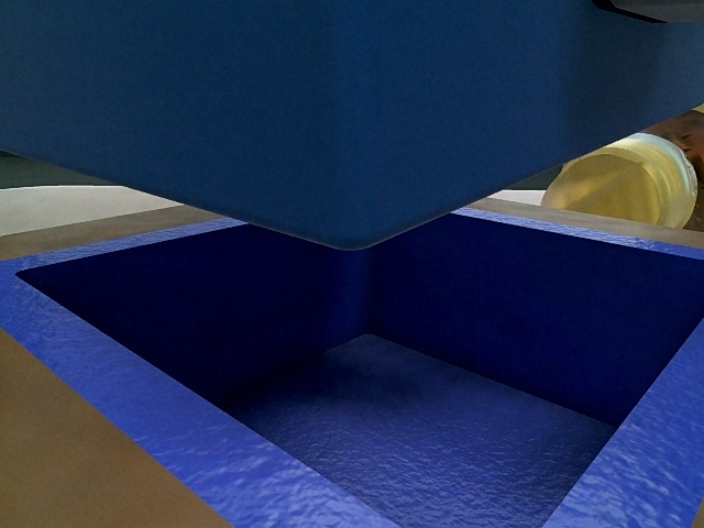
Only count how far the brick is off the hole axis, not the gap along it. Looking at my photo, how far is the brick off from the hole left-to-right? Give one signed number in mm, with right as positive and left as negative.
-7.4 mm
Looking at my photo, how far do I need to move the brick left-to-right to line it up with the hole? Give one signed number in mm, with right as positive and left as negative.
+7.4 mm
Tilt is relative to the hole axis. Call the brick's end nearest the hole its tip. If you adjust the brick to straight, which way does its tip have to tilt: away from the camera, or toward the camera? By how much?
Toward the camera, 4 degrees
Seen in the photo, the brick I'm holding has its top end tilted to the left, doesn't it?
Yes
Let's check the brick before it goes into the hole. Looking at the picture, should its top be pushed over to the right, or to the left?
Right
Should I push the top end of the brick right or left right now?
Right
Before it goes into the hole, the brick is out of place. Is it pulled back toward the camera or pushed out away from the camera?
Pushed out
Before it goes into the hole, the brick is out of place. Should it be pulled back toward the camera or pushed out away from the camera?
Pulled back
